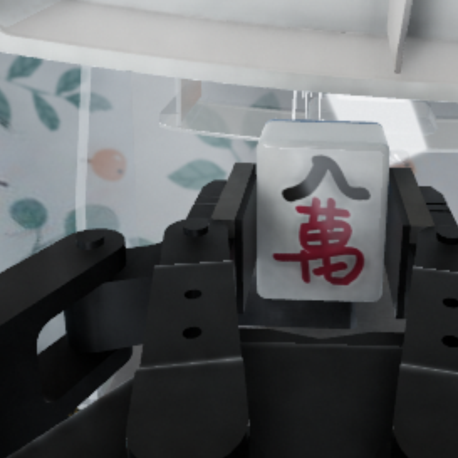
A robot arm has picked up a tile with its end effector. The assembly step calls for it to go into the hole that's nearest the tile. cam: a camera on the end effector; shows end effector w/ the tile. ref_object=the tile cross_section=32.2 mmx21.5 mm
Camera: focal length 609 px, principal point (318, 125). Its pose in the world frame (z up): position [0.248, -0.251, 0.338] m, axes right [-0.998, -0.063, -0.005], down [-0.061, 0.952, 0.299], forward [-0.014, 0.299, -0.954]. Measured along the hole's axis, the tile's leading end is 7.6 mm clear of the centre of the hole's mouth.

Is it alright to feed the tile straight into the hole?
No. Move the tile 7.3 mm left and 1.9 mm away from the camera. Then slide it straight in.

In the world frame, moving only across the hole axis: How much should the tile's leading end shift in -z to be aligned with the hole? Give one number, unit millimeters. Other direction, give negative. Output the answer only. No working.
1.9

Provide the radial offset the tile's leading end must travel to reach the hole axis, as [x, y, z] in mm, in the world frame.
[7.3, 0.2, -1.9]

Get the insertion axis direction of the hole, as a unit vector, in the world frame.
[-0.03, 1.00, 0.00]

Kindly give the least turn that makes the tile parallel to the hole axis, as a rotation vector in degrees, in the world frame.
[-2, 0, -1]

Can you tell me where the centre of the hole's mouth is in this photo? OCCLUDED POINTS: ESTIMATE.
(292, 300)

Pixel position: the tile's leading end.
(319, 281)

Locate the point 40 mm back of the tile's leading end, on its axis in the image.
(323, 141)

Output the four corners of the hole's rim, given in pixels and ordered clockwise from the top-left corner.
(235, 275), (353, 279), (357, 329), (223, 325)

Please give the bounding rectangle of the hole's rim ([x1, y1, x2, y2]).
[223, 275, 357, 329]

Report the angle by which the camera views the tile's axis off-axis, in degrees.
60°

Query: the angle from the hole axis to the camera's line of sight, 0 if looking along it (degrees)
57°

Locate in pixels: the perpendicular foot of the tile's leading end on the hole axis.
(293, 276)

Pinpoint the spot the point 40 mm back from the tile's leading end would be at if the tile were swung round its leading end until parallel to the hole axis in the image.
(325, 142)

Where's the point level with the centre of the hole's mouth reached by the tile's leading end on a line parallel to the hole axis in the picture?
(318, 305)
